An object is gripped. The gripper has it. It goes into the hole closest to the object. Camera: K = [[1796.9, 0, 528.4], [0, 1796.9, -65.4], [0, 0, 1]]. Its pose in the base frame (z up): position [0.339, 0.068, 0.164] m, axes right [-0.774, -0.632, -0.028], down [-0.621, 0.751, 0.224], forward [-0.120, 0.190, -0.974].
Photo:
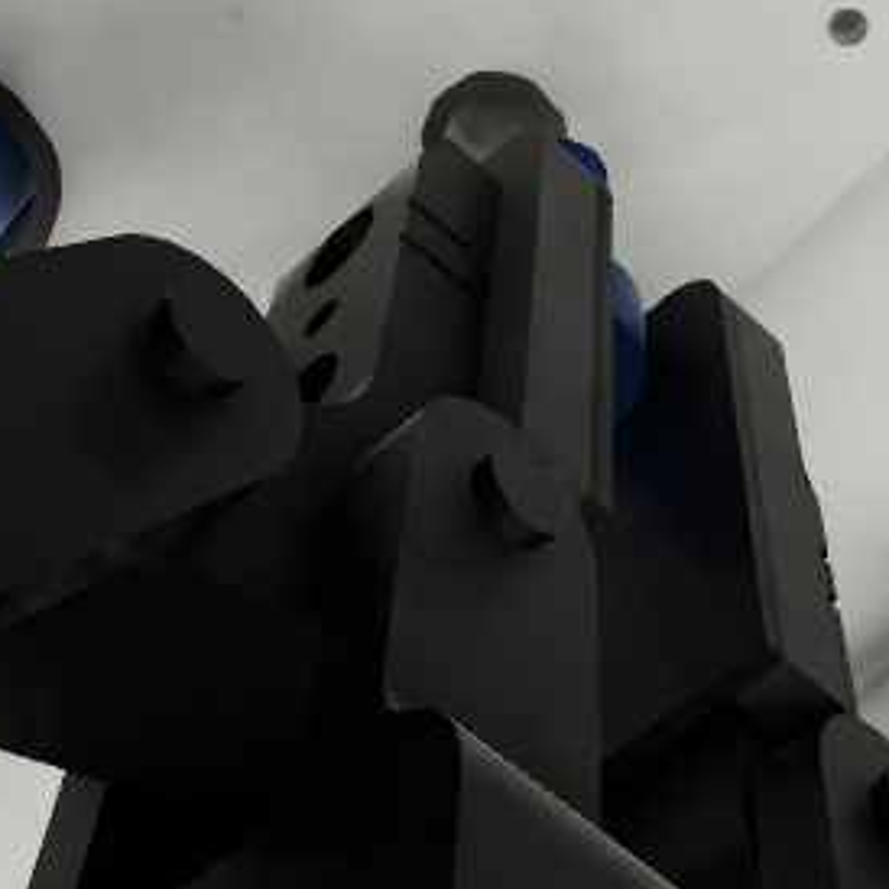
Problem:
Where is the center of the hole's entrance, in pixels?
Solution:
[495, 143]
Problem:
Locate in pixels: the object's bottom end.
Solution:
[560, 177]
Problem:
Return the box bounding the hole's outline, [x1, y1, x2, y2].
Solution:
[444, 95, 545, 191]
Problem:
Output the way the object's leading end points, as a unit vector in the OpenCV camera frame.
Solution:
[0.02, -0.37, 0.93]
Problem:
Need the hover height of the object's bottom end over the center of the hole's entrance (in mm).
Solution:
6.9 mm
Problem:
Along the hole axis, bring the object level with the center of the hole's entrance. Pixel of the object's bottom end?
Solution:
[561, 148]
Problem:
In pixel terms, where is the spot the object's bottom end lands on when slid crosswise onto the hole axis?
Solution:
[491, 171]
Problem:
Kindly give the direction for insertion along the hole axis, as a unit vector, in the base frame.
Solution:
[0.00, 0.00, -1.00]
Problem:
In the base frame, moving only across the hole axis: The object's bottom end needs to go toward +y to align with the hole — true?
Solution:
Yes
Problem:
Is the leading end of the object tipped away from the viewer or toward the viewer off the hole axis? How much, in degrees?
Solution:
Toward, 8.5°
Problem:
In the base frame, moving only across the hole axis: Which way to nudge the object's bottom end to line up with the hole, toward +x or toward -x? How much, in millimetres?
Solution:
+x, 4.8 mm
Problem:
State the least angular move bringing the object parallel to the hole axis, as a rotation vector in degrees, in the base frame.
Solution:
[6, 6, 0]
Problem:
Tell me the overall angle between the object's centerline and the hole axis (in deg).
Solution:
8.5°
